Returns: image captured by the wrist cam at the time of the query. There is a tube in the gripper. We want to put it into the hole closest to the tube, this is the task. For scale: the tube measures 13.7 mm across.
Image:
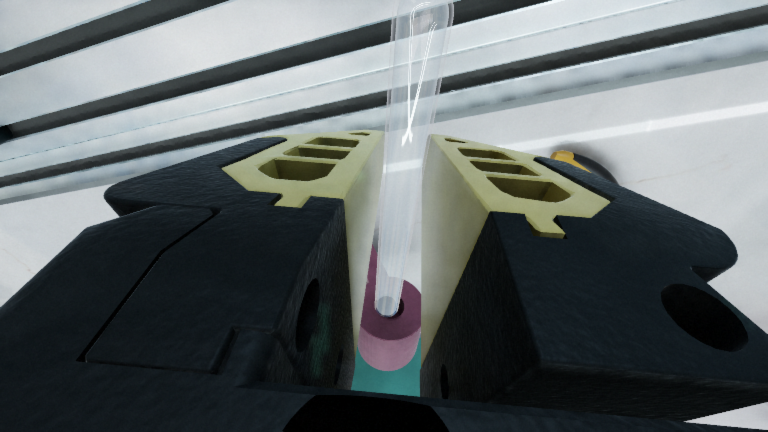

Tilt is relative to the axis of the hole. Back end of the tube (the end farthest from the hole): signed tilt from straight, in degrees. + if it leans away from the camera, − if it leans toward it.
-5°

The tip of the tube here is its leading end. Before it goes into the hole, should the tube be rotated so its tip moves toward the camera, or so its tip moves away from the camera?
It should be rotated so its tip moves toward the camera.

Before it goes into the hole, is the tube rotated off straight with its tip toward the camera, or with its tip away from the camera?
It's rotated with its tip away from the camera.

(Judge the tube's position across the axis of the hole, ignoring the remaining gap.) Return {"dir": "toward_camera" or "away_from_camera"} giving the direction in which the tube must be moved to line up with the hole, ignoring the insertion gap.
{"dir": "away_from_camera"}

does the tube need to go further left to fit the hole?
no
